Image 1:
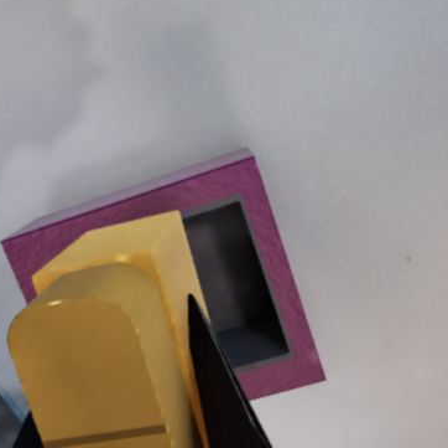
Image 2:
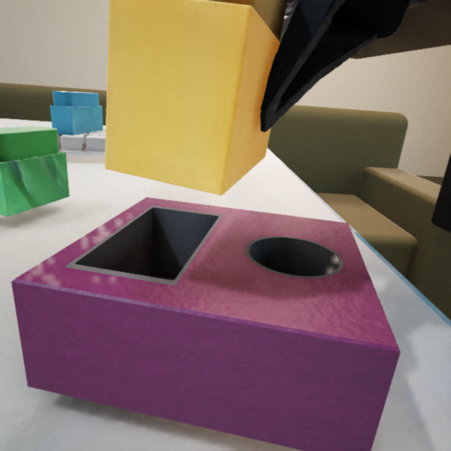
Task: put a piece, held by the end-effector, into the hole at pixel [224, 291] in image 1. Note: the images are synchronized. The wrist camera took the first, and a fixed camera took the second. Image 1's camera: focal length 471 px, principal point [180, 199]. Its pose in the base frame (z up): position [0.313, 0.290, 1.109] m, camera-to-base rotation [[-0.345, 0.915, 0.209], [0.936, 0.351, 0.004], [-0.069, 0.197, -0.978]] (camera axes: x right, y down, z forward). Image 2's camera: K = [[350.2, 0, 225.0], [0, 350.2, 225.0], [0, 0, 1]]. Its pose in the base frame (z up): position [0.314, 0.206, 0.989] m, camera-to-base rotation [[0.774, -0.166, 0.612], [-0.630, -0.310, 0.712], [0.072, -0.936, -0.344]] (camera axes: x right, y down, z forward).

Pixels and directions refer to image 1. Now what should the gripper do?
Tilt the piece's tail end 5° right, pivoting on its leading end. Twist it 4° counterclockwise, as seen from its tail end. Move the piece 22.1 mm right and 3.8 mm away from the camera. Then push it straight in.
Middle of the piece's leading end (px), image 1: [158, 312]
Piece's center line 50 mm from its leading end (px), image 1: [113, 414]
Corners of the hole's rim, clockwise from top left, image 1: [156, 227], [239, 200], [290, 352], [210, 374]
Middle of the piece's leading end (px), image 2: [202, 161]
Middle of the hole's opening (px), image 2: [160, 235]
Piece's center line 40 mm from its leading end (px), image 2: [221, 18]
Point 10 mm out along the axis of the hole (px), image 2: [161, 211]
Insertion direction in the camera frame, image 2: [-0.07, 0.94, 0.34]
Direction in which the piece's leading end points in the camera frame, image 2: [-0.15, 0.92, 0.37]
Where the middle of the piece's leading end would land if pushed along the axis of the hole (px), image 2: [198, 255]
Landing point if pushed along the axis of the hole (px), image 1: [168, 276]
